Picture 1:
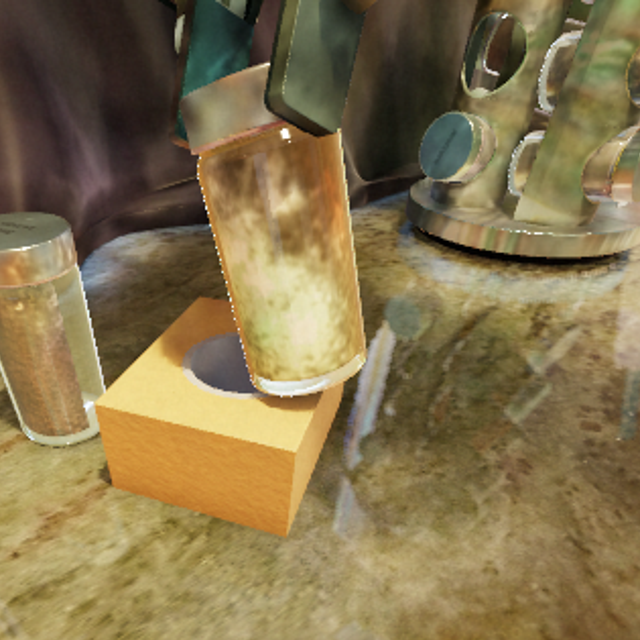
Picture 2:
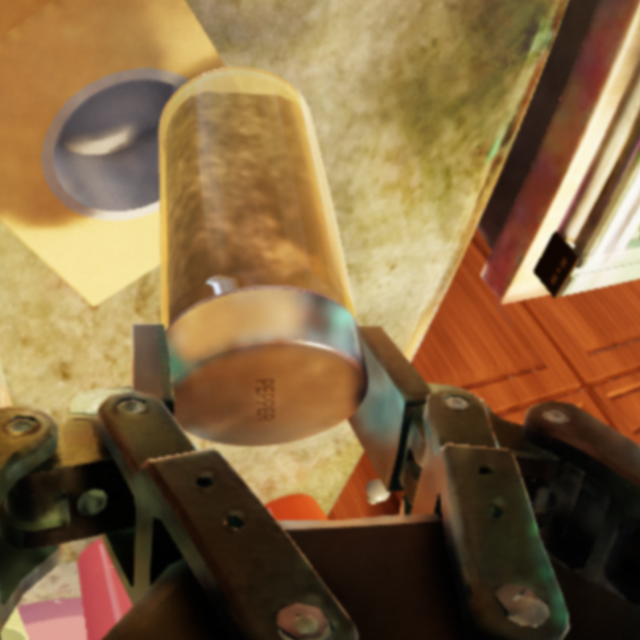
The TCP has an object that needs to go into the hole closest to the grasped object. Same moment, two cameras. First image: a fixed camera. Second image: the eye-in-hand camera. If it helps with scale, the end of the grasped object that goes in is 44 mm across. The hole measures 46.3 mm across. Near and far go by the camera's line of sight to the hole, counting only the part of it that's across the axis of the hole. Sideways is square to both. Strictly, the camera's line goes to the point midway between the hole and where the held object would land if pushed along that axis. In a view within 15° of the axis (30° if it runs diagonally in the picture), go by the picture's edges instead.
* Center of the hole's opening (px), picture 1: [245, 362]
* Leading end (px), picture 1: [308, 371]
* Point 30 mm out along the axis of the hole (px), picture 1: [246, 291]
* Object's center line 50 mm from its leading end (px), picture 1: [281, 231]
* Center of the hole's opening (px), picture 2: [132, 149]
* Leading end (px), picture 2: [235, 124]
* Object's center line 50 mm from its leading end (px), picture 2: [250, 253]
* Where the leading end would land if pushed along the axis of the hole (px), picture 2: [227, 113]
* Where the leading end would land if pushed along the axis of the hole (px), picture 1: [306, 385]

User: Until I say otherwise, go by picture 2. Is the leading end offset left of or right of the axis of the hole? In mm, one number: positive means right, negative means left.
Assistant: 29.3

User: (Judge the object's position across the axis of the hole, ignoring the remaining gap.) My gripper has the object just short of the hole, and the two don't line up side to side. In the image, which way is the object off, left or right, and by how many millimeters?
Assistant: Right, 29.3 mm

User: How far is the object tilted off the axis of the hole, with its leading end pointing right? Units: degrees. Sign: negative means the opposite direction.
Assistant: 18

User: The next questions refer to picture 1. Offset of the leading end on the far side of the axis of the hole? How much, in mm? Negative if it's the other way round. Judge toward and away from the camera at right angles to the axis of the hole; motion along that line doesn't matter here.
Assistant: -15.8
